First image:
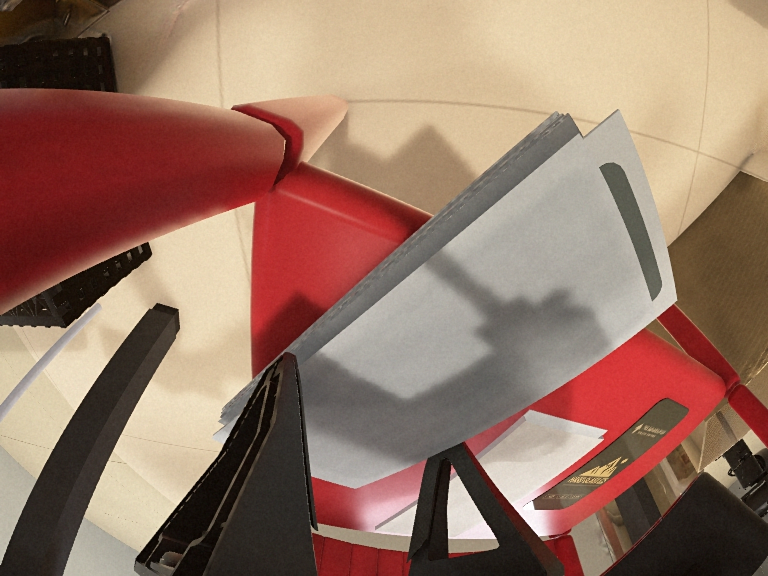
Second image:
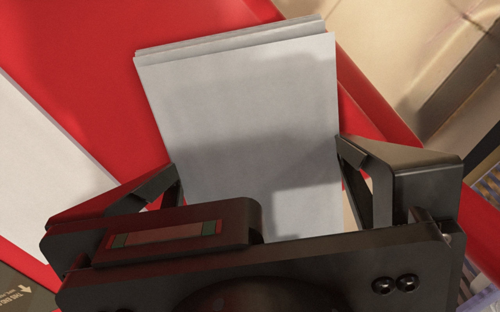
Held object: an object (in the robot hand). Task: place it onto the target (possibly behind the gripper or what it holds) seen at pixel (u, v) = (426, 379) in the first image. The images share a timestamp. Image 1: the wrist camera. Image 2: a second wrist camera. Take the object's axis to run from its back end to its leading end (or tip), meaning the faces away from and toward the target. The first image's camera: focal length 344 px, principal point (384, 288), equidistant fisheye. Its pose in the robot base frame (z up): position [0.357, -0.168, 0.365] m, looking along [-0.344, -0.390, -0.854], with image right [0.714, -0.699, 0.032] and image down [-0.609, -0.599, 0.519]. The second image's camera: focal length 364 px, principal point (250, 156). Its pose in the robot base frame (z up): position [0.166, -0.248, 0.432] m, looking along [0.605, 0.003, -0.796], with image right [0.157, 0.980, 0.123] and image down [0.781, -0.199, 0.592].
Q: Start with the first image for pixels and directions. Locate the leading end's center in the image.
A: (439, 387)

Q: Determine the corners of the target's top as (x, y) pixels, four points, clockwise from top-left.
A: (216, 422), (563, 120), (651, 302), (353, 489)

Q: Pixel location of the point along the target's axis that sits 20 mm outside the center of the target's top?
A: (433, 423)

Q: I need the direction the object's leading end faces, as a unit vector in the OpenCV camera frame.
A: [-0.07, -0.61, 0.79]

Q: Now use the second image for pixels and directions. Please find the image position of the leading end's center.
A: (265, 205)

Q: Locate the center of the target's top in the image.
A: (258, 188)

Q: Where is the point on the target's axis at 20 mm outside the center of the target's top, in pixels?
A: (263, 213)

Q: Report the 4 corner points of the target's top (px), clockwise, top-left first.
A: (131, 59), (326, 19), (333, 264), (217, 288)

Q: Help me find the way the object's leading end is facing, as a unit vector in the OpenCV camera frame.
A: [-0.01, -0.57, 0.82]

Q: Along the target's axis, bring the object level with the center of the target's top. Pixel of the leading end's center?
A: (262, 195)

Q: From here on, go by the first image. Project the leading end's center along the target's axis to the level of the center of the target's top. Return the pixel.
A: (435, 369)

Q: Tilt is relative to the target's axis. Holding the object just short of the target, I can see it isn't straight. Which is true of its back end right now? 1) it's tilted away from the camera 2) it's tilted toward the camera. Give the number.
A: 1

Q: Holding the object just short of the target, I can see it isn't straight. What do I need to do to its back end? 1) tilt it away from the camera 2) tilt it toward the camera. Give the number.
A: 2

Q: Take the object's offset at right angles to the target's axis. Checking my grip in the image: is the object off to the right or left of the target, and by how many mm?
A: Right, 4.1 mm

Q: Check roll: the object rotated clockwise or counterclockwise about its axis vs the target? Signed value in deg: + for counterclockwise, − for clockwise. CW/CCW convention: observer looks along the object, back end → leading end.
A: 0

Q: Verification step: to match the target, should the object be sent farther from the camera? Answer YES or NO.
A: YES

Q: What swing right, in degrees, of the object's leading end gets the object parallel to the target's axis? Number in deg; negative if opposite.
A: 1

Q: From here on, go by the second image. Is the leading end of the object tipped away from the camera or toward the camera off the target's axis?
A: away

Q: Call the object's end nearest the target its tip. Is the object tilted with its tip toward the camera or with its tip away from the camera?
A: It's tilted 3° with its tip away from the camera.
